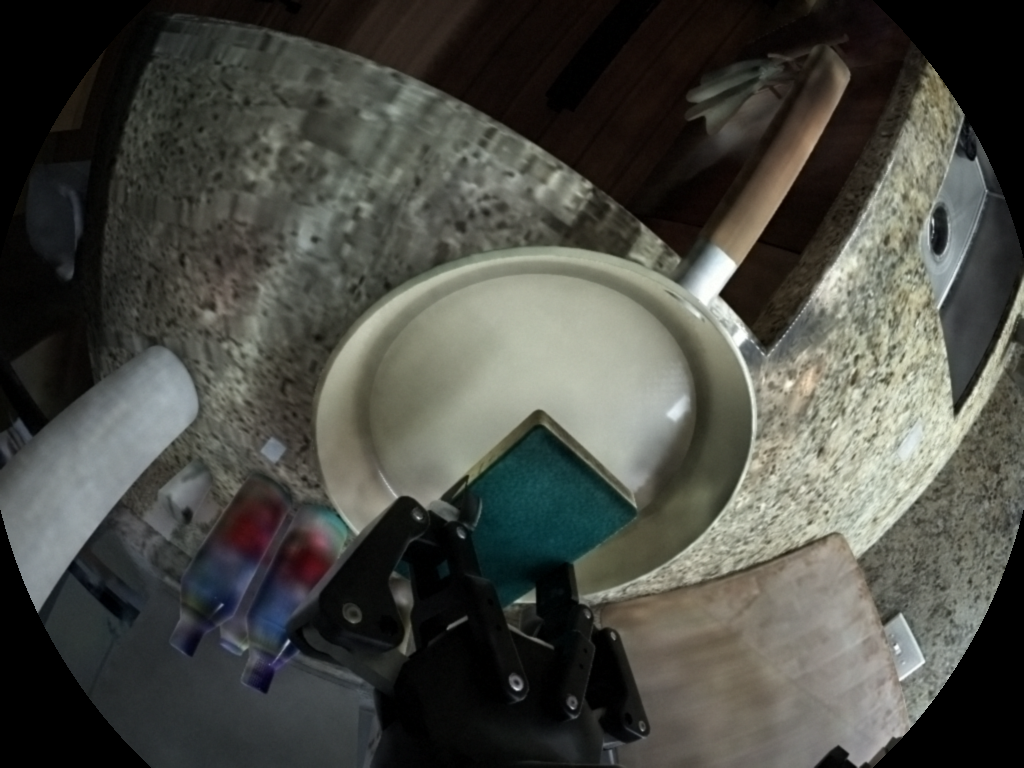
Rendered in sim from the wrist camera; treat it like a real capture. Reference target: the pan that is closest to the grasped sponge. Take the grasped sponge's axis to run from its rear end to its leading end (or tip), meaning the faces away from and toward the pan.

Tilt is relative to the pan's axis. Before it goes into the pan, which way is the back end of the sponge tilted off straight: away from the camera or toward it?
The back end is tilted 10° toward the camera.
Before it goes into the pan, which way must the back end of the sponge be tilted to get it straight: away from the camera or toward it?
The back end must be tilted 10° away from the camera.
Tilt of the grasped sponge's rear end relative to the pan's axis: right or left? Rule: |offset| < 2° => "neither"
neither
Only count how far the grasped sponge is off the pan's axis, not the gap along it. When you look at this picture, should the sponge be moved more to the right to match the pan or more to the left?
right
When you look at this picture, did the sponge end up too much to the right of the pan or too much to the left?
left
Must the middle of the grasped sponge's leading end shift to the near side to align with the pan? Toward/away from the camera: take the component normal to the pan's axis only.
No
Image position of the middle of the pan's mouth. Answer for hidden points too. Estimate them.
[537, 497]
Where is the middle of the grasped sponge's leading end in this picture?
[510, 521]
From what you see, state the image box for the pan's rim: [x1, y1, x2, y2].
[315, 255, 751, 601]
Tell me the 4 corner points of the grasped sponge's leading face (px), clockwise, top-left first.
[395, 538], [535, 403], [637, 491], [493, 597]
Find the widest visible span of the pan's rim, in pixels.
437
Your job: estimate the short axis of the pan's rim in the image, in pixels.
343
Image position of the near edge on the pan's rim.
[539, 254]
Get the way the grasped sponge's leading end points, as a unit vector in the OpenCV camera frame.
[0.01, -0.33, 0.95]
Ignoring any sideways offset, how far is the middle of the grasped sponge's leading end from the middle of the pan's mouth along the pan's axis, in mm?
31 mm
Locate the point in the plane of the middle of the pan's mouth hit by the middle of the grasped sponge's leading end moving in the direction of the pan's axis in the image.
[511, 480]
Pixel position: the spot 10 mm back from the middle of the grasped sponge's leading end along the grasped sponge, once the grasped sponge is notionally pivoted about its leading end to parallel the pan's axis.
[510, 536]
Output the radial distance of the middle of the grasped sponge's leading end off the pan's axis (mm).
21
